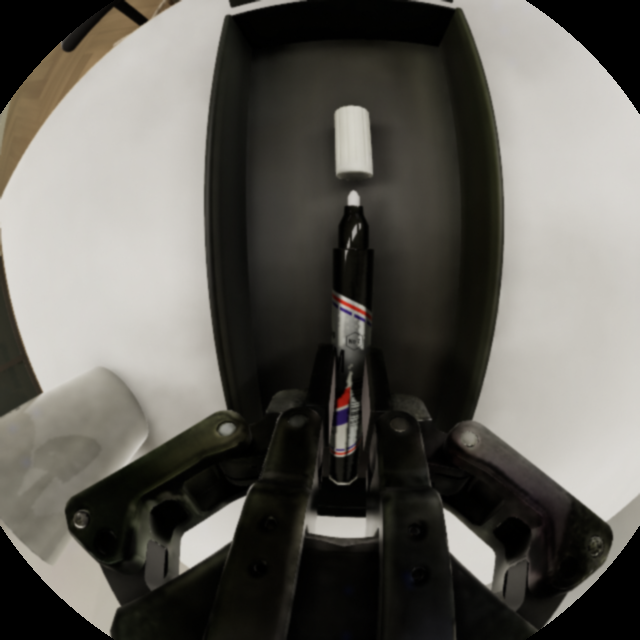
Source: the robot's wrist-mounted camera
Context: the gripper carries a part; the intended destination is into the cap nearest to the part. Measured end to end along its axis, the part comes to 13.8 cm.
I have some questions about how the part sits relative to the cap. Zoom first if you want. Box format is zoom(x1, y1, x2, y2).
zoom(300, 170, 430, 300)
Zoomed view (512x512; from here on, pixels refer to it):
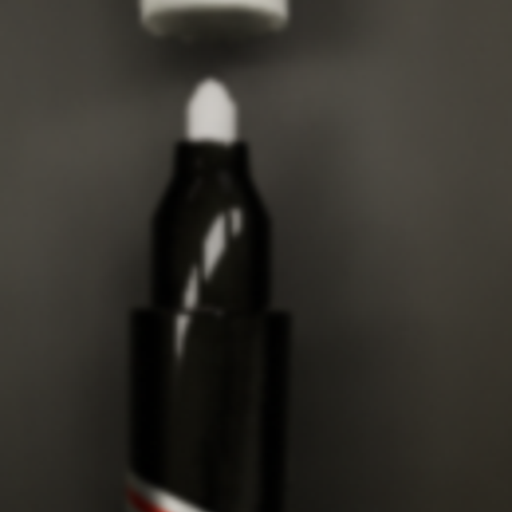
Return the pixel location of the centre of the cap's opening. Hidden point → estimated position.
[214, 25]
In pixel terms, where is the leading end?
[211, 79]
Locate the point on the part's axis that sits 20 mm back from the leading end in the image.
[211, 296]
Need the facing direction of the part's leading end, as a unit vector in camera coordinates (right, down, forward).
[-0.01, -0.95, -0.30]
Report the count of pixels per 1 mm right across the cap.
10.7
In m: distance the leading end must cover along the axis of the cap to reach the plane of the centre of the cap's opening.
0.0063 m
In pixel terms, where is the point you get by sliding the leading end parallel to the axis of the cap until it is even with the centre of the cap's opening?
[209, 14]
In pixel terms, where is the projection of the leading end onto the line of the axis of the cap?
[216, 88]
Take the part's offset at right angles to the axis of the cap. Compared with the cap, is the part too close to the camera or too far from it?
Too close
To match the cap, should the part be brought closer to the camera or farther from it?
Farther
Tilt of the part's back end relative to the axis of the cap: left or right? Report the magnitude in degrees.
1° left
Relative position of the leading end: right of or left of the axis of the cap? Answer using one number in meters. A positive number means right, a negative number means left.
-0.0005
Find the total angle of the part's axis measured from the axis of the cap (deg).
2
